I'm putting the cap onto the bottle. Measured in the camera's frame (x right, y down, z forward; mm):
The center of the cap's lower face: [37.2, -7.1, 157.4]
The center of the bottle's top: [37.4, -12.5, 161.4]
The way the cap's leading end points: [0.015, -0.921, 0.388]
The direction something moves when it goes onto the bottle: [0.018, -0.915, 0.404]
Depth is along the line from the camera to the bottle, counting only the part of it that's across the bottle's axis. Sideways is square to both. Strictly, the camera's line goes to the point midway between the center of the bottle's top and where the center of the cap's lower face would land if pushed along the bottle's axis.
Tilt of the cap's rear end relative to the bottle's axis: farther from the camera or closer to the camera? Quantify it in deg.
farther, 1°
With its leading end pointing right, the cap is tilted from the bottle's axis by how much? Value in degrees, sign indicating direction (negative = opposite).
0
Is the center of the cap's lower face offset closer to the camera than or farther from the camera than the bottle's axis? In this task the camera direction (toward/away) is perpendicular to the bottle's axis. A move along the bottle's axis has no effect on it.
closer
